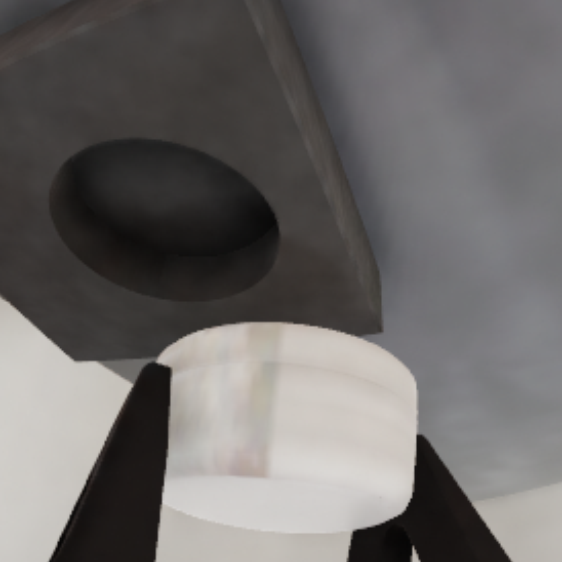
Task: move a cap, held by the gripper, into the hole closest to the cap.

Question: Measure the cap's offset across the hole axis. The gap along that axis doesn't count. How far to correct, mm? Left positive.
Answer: 25.2 mm
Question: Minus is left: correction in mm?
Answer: -25.2 mm
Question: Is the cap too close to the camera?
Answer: No.
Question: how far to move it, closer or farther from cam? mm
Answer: closer, 4.4 mm
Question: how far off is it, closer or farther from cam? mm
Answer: farther, 4.4 mm
